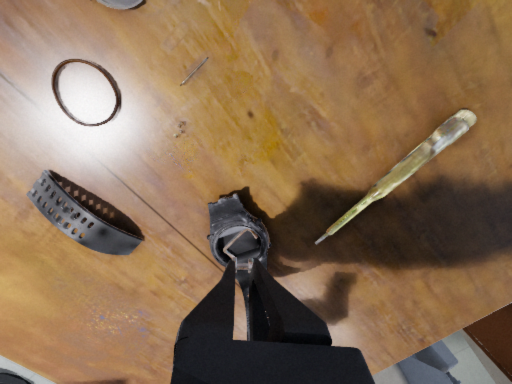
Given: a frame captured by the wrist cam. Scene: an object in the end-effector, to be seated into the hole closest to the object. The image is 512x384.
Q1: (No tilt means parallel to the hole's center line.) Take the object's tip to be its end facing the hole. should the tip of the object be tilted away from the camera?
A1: yes
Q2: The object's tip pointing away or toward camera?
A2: toward
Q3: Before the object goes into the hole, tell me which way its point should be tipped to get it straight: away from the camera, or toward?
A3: Away
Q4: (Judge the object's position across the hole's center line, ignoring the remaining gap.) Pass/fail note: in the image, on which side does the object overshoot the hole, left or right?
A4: Right
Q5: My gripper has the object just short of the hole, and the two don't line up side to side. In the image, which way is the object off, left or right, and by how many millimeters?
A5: Right, 2.4 mm
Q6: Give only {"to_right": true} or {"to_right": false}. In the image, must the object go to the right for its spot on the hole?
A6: {"to_right": false}
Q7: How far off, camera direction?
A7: 4.9 mm too close to the camera.
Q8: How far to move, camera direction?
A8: 4.9 mm away from the camera.
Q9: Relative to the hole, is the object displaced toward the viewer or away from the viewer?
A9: Toward the viewer
